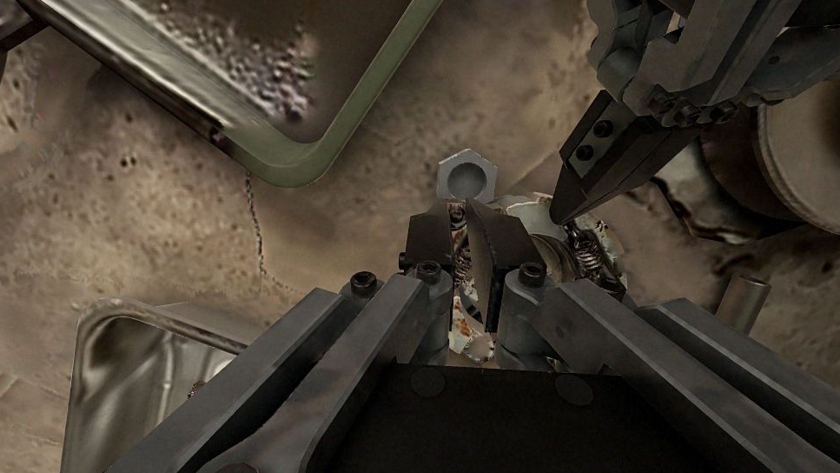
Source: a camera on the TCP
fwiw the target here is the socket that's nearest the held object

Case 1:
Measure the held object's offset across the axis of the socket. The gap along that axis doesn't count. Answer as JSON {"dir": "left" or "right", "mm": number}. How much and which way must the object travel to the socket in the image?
{"dir": "right", "mm": 8.0}

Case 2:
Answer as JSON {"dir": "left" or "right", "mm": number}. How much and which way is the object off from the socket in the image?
{"dir": "left", "mm": 8.0}

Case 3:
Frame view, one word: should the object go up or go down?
up

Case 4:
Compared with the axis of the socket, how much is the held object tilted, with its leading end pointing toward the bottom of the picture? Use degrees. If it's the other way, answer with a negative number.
+7

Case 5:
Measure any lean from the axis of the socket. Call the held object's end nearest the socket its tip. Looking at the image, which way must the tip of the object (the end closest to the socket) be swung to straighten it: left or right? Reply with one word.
right

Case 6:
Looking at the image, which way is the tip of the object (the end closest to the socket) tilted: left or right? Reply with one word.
left
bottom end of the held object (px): [452, 214]
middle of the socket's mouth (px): [467, 182]
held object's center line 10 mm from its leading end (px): [456, 216]
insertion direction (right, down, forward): [0.06, -0.23, 0.97]
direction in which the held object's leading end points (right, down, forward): [-0.02, -0.12, 0.99]
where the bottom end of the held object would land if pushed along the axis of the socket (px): [449, 207]
